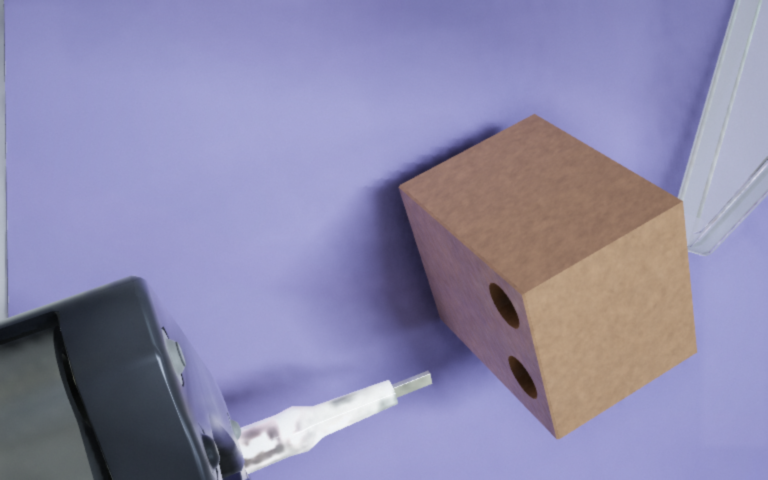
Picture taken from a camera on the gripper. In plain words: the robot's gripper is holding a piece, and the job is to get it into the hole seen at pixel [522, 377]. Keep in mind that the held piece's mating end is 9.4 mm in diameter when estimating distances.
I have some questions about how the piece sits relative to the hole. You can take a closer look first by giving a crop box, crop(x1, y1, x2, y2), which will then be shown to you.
crop(260, 140, 600, 480)
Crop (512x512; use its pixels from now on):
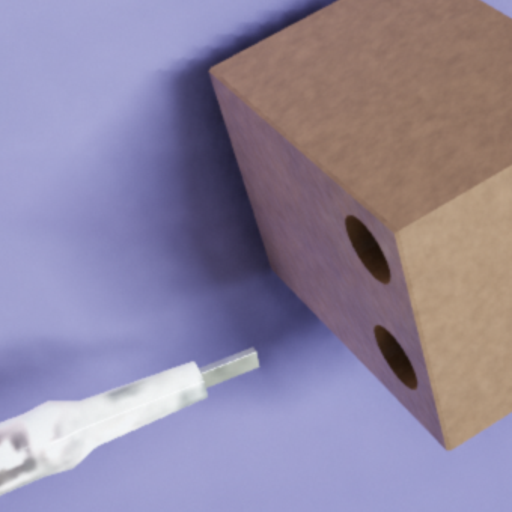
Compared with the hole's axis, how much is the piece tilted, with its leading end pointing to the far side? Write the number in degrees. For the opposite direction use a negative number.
0
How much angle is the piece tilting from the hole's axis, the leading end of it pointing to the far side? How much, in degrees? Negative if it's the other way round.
0
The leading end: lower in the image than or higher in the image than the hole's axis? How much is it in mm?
10 mm higher
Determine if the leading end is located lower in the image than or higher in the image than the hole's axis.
higher
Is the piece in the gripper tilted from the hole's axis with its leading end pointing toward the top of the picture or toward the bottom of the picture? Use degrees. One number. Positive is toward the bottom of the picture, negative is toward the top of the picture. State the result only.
9
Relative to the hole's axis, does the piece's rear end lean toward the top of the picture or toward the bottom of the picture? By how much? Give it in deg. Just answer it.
9° up
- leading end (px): (256, 356)
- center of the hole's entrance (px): (395, 357)
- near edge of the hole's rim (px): (405, 352)
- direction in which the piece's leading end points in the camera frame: [0.92, -0.33, 0.19]
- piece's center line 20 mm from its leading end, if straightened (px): (130, 431)
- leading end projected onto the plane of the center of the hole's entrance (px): (359, 296)
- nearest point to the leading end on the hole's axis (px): (292, 419)
